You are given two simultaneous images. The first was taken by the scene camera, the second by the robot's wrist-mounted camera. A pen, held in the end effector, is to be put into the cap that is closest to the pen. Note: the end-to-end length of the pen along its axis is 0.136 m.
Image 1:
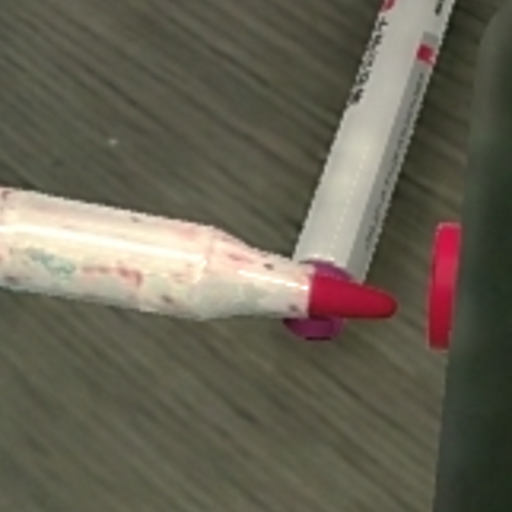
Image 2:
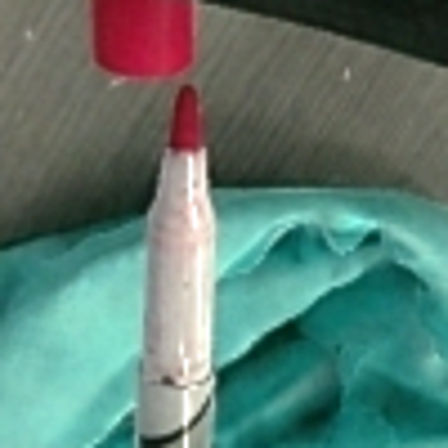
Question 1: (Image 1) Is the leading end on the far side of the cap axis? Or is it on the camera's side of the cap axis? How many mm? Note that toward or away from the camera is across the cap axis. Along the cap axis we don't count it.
Camera's side, 4 mm
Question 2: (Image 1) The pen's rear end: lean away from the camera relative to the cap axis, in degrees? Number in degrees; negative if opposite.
-2
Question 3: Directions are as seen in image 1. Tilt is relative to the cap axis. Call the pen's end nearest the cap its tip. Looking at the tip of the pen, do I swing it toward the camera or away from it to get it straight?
Toward
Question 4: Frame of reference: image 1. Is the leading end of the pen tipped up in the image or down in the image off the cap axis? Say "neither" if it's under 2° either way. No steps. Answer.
Down
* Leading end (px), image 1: [396, 308]
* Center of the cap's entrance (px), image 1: [433, 286]
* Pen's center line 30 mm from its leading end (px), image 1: [49, 245]
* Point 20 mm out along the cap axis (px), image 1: [199, 266]
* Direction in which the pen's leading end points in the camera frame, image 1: [0.94, 0.18, -0.29]
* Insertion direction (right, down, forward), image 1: [0.94, 0.09, -0.32]
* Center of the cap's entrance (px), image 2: [142, 61]
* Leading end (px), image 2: [187, 84]
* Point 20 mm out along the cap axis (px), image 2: [141, 225]
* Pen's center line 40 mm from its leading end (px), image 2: [174, 393]
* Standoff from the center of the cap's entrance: 3 mm
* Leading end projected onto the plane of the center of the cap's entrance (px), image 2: [188, 61]
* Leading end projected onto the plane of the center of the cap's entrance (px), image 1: [428, 311]
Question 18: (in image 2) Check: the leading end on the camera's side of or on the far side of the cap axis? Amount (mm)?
0 mm
